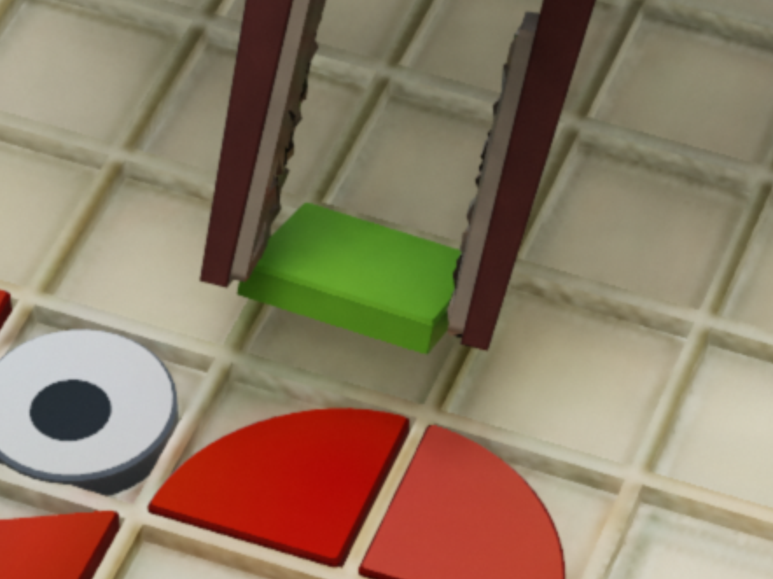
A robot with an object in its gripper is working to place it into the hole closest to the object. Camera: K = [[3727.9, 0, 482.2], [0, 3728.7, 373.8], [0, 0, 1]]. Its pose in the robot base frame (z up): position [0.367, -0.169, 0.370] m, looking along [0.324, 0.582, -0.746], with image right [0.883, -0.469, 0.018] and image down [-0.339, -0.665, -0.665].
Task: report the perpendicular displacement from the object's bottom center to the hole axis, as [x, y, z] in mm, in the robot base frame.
[3.3, 4.4, 0.0]

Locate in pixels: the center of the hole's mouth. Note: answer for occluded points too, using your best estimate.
[368, 307]

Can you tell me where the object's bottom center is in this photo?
[360, 291]

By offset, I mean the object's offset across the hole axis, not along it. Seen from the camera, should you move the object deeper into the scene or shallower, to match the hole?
Deeper

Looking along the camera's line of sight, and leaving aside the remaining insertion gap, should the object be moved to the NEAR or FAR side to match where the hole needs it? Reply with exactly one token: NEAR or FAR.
FAR

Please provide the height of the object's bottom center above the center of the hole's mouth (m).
0.0089

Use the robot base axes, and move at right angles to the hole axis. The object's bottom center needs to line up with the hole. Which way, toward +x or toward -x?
+x

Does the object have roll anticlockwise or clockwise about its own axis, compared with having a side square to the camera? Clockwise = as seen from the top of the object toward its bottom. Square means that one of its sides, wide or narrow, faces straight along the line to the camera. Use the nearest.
clockwise

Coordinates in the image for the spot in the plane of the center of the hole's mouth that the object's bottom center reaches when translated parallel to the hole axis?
[360, 337]

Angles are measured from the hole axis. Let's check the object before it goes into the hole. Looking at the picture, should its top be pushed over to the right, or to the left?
Left

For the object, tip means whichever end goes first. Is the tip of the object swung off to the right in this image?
No.

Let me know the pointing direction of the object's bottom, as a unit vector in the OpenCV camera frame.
[-0.22, 0.89, 0.40]

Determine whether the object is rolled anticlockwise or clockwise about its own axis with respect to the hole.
anticlockwise

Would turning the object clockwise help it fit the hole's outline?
Yes.

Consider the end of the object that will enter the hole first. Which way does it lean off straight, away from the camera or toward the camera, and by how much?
Toward the camera, 24°

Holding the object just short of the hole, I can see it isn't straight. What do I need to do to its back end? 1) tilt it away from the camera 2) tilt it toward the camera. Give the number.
2

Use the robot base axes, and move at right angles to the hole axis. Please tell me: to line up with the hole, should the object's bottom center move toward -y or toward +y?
+y

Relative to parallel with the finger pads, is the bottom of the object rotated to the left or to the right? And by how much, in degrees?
0°

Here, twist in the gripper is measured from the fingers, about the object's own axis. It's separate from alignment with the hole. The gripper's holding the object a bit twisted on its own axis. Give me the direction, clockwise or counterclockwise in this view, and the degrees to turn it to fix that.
Counterclockwise, 10°

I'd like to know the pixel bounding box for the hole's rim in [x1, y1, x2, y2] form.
[237, 213, 496, 405]

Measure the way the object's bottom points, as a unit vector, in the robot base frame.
[-0.37, -0.26, -0.89]
